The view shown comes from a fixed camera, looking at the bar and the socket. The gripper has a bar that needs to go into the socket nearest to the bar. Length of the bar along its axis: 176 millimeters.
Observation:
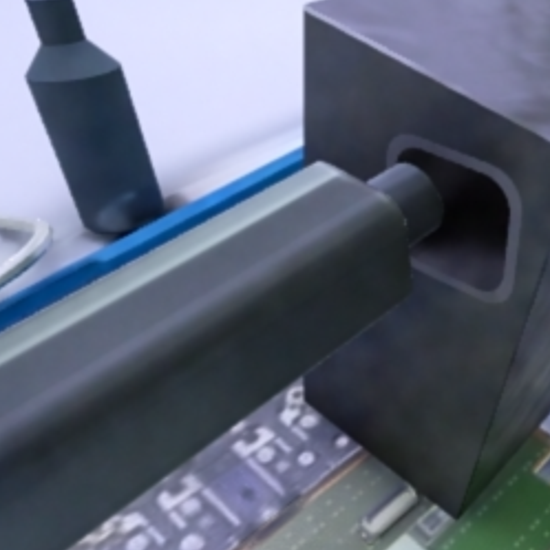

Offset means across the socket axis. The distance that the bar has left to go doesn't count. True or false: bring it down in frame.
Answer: True

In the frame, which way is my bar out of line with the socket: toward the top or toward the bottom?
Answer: top

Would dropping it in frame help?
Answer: Yes

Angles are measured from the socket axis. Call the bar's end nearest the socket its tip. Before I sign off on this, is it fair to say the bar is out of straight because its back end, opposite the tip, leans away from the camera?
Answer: Yes

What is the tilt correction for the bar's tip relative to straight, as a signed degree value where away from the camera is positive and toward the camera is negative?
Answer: +8°

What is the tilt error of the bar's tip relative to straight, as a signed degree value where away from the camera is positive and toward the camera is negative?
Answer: -8°
